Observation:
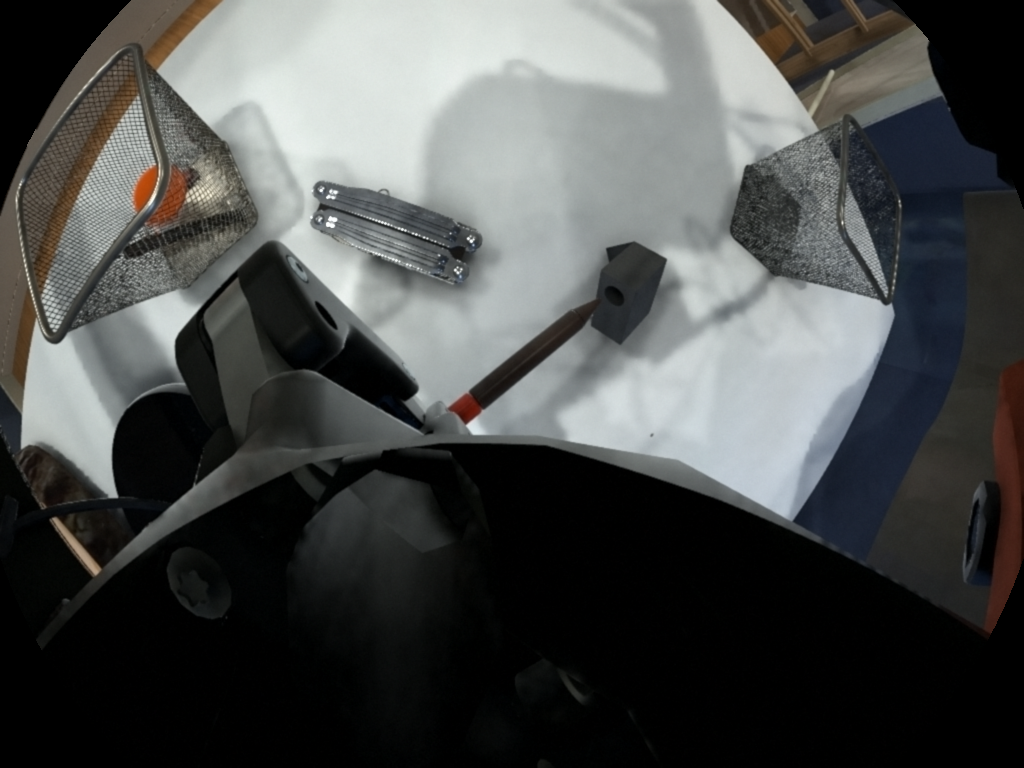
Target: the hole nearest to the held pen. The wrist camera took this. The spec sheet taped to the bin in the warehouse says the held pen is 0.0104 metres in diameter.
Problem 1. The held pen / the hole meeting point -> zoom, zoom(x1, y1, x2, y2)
zoom(540, 260, 650, 370)
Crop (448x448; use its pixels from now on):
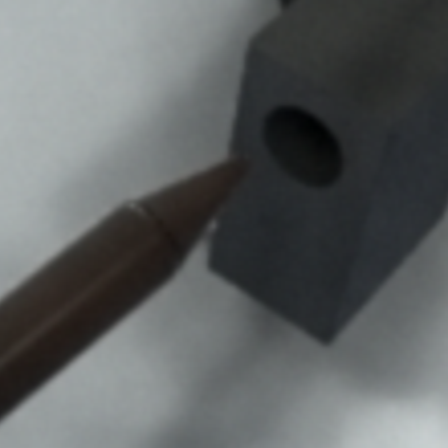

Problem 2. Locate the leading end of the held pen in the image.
(246, 159)

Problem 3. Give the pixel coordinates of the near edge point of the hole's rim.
(326, 124)

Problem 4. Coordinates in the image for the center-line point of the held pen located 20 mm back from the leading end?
(124, 257)

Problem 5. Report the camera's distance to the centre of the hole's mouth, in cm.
18.6 cm

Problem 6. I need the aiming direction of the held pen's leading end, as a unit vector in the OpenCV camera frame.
[0.75, -0.62, 0.21]

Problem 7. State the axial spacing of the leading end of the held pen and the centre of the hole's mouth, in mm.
10.8

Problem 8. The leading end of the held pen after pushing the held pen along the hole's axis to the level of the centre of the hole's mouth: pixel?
(296, 112)

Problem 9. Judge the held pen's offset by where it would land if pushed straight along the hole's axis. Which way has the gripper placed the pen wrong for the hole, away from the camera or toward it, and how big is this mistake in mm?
Toward the camera, 3.4 mm.

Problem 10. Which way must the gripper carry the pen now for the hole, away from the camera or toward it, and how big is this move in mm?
Away from the camera, 3.4 mm.

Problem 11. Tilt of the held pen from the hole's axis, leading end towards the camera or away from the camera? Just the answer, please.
towards

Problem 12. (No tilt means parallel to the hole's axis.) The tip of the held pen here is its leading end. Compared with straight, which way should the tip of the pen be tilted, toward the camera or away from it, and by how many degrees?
Away from the camera, 9°

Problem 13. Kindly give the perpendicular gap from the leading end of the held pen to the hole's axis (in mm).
4.9
